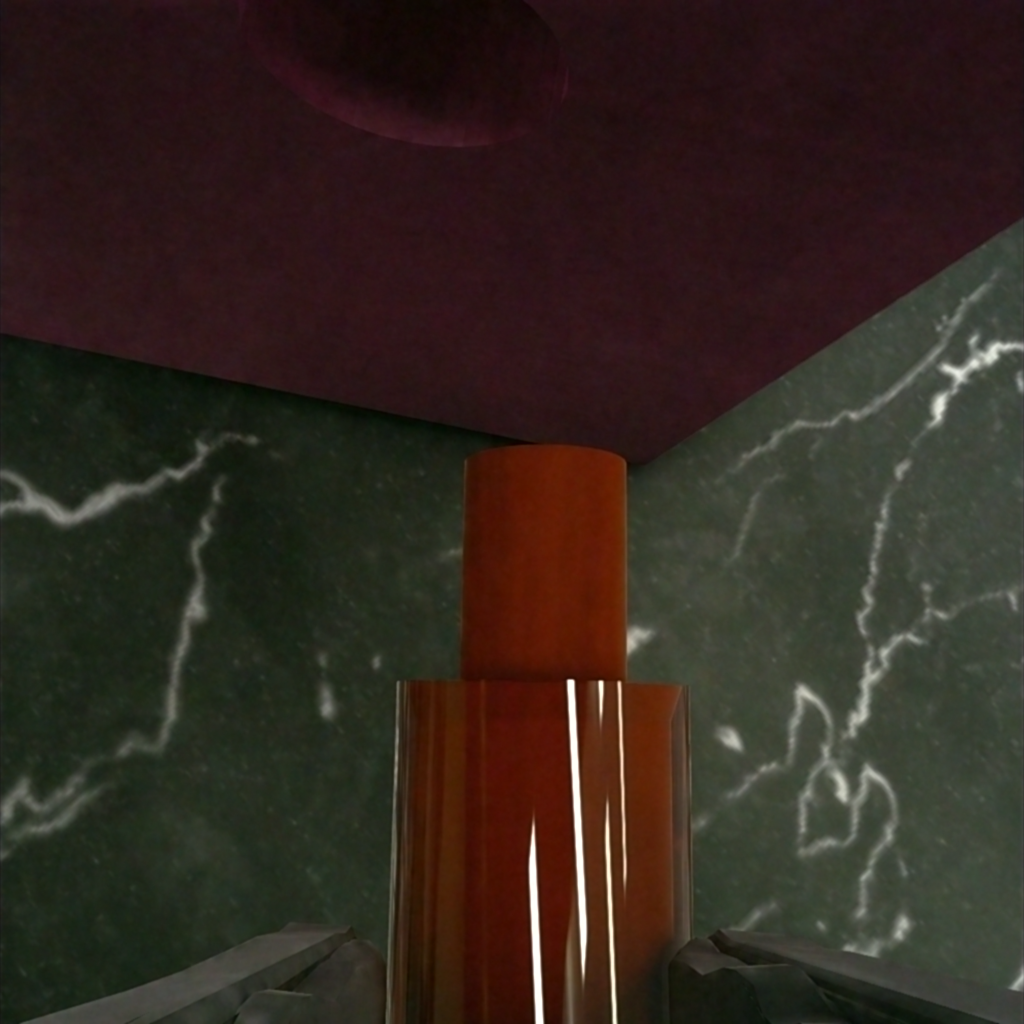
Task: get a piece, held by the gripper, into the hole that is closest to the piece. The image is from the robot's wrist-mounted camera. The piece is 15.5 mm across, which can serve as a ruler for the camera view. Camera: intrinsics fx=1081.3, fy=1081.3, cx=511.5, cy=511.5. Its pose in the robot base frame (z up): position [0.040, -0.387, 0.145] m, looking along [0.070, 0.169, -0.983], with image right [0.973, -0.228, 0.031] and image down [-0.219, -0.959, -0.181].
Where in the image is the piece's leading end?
[545, 464]
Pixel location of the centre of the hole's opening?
[405, 57]
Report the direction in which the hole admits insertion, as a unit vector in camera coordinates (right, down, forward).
[0.16, -0.97, 0.18]
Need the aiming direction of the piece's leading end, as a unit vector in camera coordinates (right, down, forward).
[0.02, -0.98, 0.18]
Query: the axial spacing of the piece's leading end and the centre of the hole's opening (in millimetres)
22.3
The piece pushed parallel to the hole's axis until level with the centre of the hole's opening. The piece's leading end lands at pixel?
[603, 105]
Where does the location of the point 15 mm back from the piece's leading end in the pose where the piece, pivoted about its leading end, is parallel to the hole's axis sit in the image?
[501, 734]
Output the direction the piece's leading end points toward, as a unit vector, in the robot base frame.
[0.24, 0.97, 0.00]
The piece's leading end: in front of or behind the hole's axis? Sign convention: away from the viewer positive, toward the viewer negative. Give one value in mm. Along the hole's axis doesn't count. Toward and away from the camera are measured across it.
+0.5
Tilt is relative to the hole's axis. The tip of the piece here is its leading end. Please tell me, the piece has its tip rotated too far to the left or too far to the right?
Too far to the left.
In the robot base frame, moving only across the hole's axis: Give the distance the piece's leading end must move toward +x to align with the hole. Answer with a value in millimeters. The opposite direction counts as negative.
-11.0
